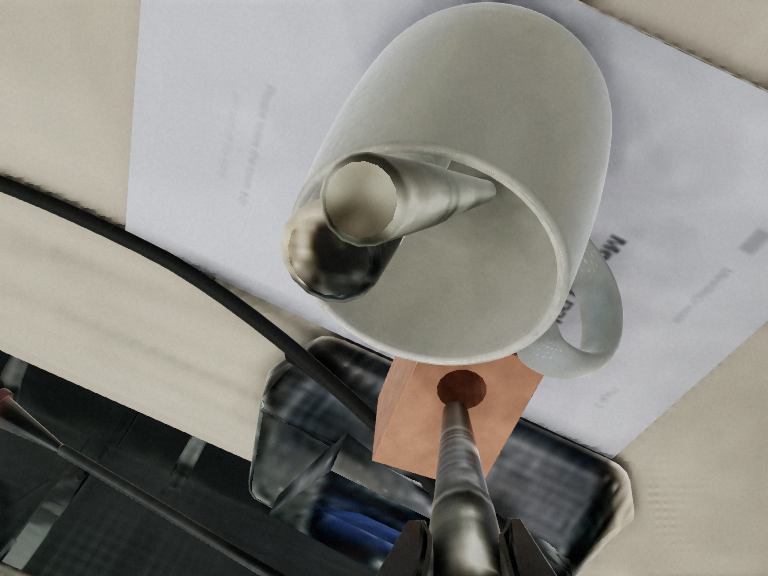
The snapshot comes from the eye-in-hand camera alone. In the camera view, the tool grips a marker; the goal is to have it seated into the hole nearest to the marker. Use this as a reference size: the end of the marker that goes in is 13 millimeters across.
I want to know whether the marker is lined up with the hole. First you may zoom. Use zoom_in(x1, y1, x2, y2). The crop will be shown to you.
zoom_in(340, 350, 530, 540)
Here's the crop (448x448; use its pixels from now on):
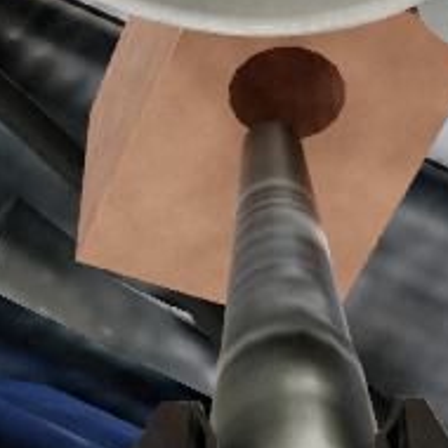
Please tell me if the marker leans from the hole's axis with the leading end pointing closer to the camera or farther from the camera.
farther
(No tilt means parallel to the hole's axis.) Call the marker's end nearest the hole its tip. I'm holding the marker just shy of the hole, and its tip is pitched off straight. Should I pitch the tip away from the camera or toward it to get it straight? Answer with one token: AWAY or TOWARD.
TOWARD
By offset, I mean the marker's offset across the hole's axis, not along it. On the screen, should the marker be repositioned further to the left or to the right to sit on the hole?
It should be repositioned further to the right.
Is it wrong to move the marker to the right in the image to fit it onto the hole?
No
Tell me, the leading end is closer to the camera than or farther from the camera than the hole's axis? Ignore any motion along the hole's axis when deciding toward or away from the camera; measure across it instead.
farther
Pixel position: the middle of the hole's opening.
x=287, y=94
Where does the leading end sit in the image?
x=271, y=145
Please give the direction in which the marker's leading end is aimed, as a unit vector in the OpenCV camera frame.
[0.07, -0.21, 0.97]
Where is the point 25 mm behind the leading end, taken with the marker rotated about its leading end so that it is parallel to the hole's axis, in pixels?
x=277, y=251
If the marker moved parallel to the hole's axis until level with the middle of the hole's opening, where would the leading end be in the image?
x=270, y=130
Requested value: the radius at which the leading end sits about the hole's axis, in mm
7.8
